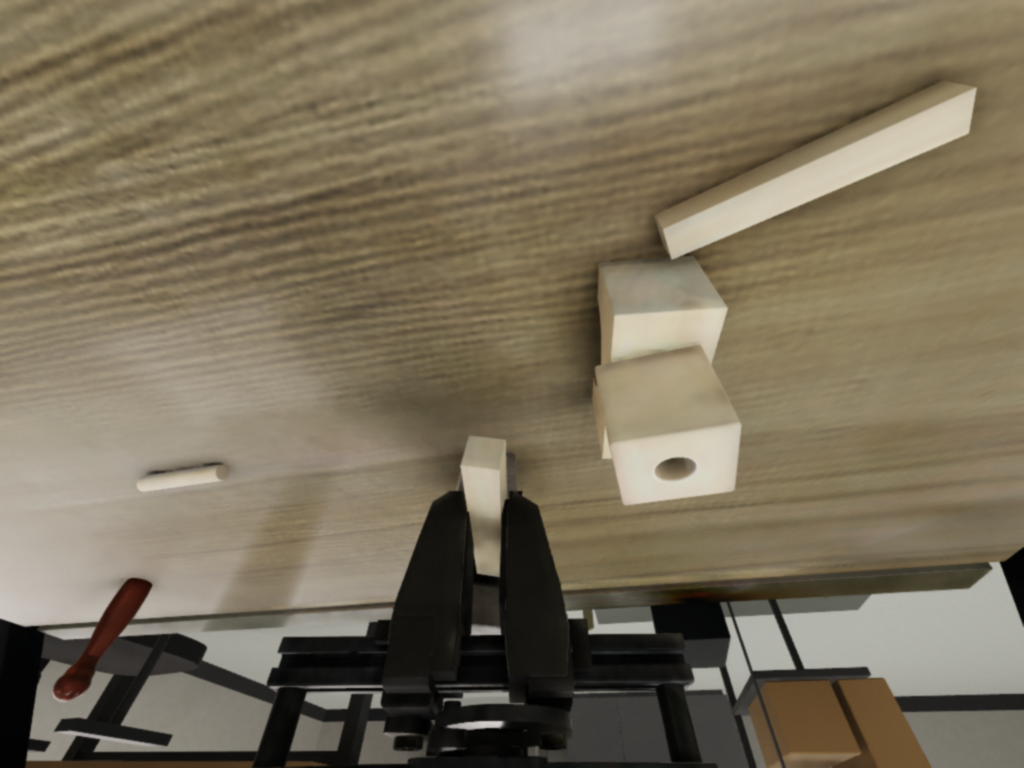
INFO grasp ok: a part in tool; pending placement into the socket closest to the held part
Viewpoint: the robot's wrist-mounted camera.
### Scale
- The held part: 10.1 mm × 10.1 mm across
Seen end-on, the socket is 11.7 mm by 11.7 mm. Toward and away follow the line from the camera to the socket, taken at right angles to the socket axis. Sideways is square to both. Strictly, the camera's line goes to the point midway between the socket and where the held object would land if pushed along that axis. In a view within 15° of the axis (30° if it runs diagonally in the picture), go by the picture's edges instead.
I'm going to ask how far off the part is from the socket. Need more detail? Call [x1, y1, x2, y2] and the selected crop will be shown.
[440, 500, 560, 620]
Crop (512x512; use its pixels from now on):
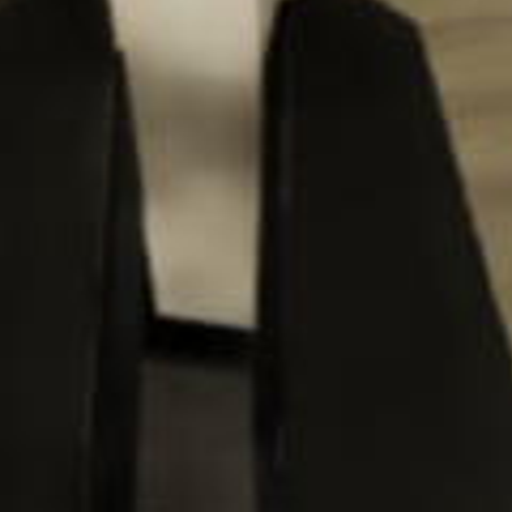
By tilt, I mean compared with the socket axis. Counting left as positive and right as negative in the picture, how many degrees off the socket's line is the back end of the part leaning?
12°
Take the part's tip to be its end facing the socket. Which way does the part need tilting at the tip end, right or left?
Left
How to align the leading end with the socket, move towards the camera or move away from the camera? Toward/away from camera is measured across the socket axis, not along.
Towards
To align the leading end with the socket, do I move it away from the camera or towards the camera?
Towards
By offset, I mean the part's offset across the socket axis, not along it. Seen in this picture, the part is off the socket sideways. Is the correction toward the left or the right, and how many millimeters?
Toward the left, 2.4 mm
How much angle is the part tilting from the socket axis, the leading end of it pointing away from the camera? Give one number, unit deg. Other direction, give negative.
7
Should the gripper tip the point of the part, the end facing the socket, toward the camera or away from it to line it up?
Toward the camera
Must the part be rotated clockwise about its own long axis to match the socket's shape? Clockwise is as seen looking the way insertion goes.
No
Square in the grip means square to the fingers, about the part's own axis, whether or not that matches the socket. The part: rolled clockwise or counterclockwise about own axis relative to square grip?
Clockwise
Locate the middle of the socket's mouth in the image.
(185, 286)
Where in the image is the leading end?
(224, 265)
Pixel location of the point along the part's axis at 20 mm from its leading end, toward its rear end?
(216, 162)
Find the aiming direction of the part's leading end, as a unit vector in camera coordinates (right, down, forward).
[0.00, 0.71, 0.70]
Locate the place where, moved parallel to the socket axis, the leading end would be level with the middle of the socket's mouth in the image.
(215, 284)
